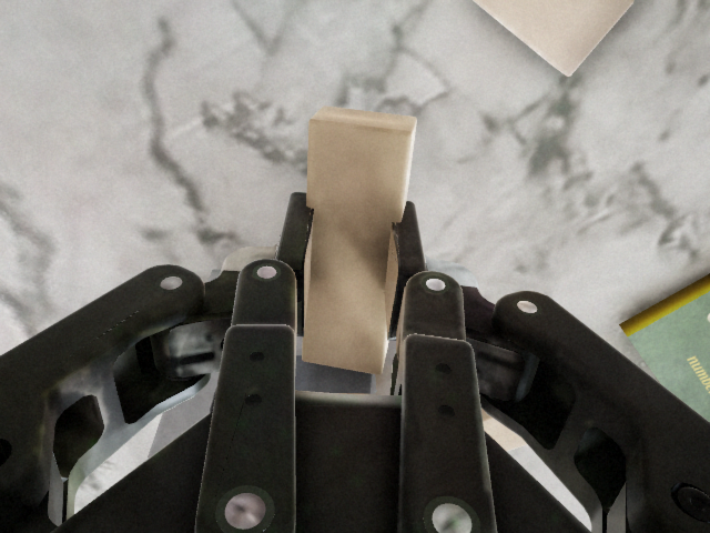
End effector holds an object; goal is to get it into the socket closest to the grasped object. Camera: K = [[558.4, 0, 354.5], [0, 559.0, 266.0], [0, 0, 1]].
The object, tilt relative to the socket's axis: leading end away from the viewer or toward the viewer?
toward
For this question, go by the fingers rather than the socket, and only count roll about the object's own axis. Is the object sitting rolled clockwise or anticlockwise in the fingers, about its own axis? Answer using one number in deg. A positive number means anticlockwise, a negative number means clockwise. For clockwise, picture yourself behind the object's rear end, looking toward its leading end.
-10
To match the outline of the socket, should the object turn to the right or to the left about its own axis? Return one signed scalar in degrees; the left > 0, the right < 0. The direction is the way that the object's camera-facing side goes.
-13
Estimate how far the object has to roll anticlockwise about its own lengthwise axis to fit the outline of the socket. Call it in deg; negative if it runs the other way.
13
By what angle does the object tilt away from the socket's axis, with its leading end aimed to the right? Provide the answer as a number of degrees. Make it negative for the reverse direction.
0
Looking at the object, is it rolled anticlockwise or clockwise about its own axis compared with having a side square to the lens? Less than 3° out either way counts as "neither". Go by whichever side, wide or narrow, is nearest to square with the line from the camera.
clockwise
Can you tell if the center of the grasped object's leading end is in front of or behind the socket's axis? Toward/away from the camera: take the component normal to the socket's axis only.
behind
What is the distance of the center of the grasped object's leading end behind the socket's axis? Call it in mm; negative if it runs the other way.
9
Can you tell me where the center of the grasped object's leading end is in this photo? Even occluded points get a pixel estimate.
[345, 354]
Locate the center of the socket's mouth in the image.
[332, 373]
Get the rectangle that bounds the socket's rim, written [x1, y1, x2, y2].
[286, 355, 376, 393]
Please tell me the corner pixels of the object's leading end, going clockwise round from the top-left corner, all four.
[312, 334], [387, 347], [381, 376], [301, 362]
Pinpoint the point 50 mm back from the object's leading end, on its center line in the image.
[357, 210]
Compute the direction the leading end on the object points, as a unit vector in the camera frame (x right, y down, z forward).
[-0.07, 0.86, 0.51]
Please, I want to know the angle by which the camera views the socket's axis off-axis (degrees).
47°
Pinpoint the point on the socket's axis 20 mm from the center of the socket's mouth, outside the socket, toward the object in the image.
[334, 321]
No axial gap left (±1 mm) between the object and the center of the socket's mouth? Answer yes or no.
yes
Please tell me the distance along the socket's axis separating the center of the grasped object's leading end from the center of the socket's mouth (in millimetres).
0 mm
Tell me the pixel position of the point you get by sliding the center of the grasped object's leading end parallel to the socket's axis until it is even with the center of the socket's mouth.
[345, 355]
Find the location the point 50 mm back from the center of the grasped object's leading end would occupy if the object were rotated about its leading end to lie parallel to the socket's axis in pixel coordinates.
[355, 213]
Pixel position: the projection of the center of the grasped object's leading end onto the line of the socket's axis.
[332, 372]
